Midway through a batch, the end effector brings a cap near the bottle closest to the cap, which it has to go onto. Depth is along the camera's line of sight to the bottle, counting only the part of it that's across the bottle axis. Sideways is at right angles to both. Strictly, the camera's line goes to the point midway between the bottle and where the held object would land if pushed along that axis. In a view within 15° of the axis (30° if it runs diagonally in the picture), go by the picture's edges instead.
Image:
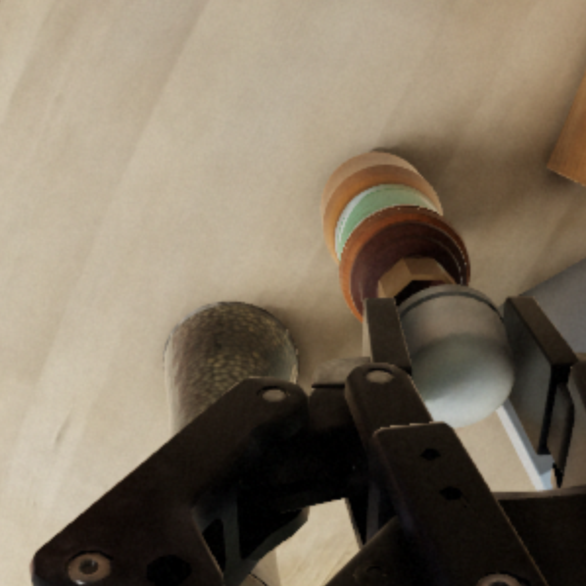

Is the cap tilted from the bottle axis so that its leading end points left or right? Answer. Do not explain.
Right
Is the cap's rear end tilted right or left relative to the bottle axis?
Left
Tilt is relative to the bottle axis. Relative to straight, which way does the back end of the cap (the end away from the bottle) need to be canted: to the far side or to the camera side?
Camera side
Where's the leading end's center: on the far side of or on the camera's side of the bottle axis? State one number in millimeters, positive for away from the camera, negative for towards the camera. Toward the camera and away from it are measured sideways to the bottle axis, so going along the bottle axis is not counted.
-4
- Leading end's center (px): (443, 336)
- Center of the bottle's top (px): (425, 313)
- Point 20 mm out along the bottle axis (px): (439, 341)
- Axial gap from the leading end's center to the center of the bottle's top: 27 mm
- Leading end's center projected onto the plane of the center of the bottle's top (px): (424, 299)
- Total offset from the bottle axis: 4 mm
